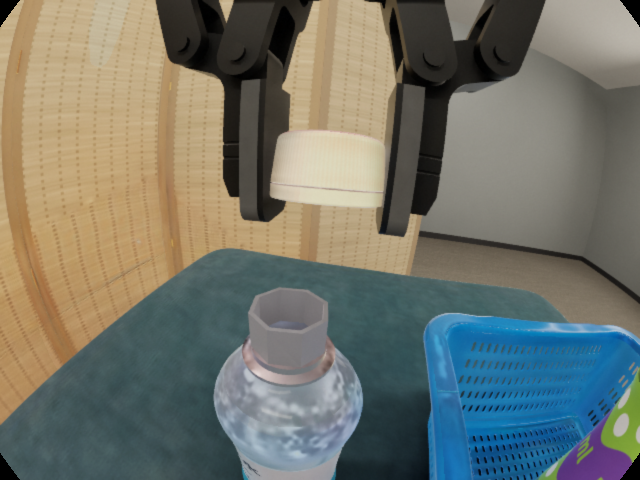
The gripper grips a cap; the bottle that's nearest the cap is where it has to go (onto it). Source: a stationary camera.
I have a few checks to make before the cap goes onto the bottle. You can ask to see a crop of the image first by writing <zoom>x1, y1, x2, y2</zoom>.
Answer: <zoom>140, 90, 440, 390</zoom>
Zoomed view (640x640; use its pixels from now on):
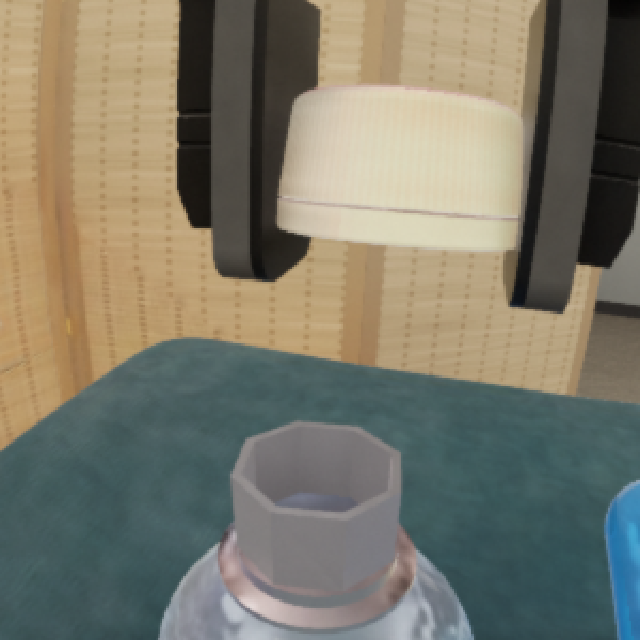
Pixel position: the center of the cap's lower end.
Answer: [397, 233]
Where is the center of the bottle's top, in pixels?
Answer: [319, 464]
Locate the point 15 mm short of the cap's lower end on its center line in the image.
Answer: [407, 117]
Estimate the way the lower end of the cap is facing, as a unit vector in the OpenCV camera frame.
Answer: [-0.08, 0.97, 0.24]
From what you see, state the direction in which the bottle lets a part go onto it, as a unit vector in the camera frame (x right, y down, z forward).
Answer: [-0.08, 0.94, 0.34]
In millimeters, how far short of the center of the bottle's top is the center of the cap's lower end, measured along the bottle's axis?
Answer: 33.4 mm
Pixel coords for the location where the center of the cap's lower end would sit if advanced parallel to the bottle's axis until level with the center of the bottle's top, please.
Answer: [378, 454]
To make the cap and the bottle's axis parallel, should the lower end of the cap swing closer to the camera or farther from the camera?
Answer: Farther
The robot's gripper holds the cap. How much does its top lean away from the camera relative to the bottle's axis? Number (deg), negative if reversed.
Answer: 6
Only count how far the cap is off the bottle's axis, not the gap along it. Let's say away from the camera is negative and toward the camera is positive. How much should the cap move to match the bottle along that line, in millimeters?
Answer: +3.6 mm
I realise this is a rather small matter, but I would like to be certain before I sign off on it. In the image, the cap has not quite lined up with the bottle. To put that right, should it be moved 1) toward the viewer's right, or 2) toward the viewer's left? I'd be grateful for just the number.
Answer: 2
